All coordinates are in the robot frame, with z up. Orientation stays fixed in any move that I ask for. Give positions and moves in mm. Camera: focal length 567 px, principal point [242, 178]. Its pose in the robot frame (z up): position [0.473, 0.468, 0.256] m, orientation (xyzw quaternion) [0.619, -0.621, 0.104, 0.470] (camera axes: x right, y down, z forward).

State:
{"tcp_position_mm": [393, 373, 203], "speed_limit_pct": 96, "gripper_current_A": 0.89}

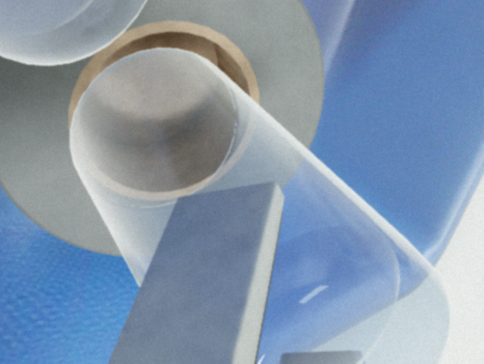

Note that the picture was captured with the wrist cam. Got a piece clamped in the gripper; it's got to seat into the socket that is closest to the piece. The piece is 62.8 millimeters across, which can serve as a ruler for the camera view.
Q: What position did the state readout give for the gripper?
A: [393, 373, 203]
